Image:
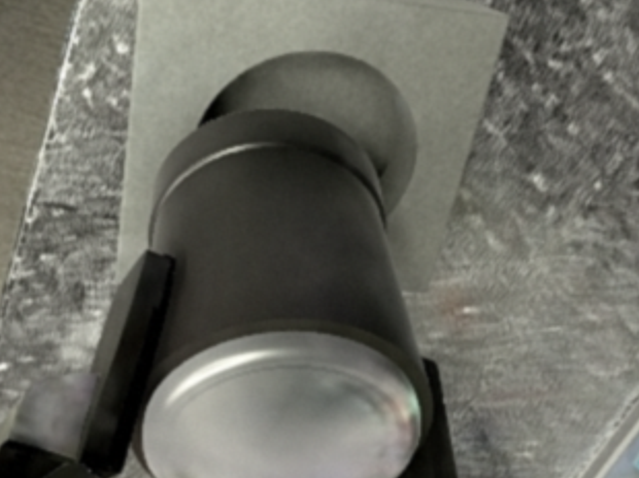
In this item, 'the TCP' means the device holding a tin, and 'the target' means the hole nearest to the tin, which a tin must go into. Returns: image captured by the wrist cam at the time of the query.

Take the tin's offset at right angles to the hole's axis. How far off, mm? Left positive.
17.6 mm
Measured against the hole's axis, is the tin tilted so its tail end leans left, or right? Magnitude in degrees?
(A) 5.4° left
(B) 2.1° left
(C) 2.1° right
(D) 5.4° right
A
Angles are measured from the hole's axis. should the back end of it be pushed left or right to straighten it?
right
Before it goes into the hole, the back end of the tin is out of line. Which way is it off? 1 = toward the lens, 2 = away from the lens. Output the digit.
2
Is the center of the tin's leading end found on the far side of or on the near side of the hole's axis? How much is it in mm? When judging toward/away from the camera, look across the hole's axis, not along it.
far side, 6.4 mm
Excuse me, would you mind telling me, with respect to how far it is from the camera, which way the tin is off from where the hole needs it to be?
Too far from the camera
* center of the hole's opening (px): [306, 161]
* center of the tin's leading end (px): [266, 208]
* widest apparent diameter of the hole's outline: 230 px
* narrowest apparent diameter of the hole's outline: 201 px
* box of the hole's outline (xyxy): [191, 51, 417, 255]
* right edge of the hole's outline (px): [416, 126]
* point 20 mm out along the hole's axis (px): [320, 193]
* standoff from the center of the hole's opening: 10.0 mm
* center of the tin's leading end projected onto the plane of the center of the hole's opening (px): [262, 191]
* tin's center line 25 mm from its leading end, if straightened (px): [277, 260]
